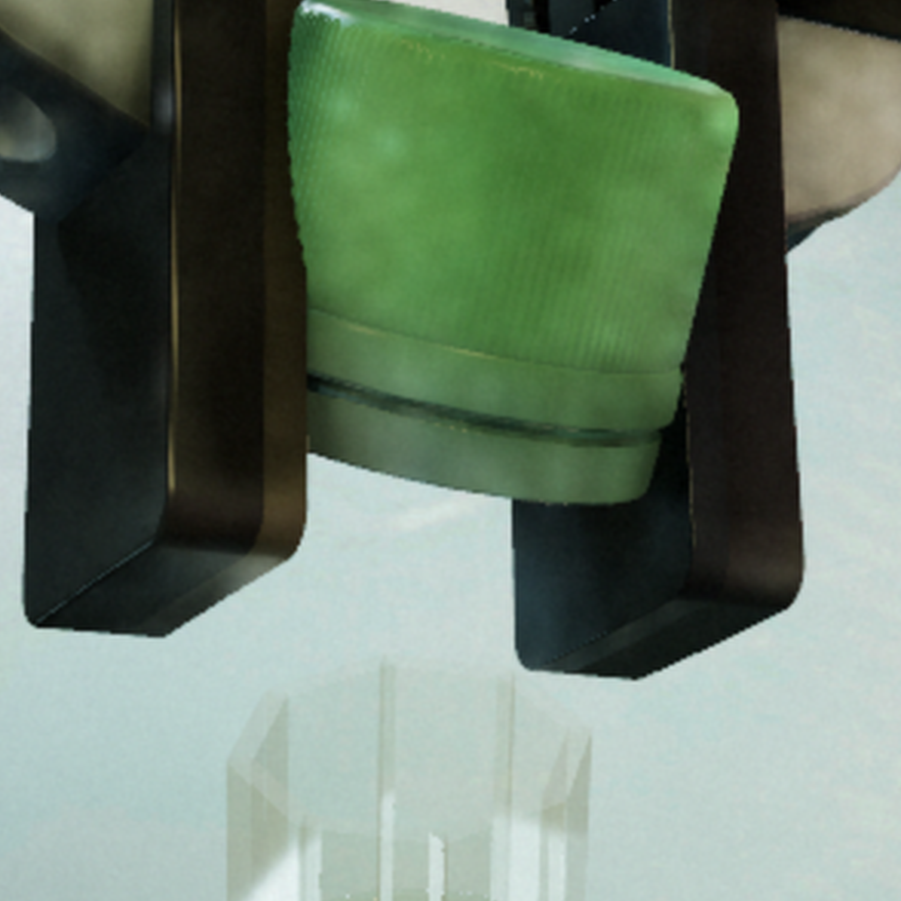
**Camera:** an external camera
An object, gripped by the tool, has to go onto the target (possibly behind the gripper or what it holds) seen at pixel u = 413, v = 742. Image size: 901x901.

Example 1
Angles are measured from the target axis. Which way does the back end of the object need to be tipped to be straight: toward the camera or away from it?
The back end needs to be tipped toward the camera.
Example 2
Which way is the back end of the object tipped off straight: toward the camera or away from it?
The back end is tipped away from the camera.
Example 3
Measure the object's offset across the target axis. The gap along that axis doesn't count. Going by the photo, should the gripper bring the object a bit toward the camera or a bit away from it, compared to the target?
A bit toward the camera, 3.1 mm.
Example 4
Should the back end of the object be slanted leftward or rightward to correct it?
It should be slanted leftward.
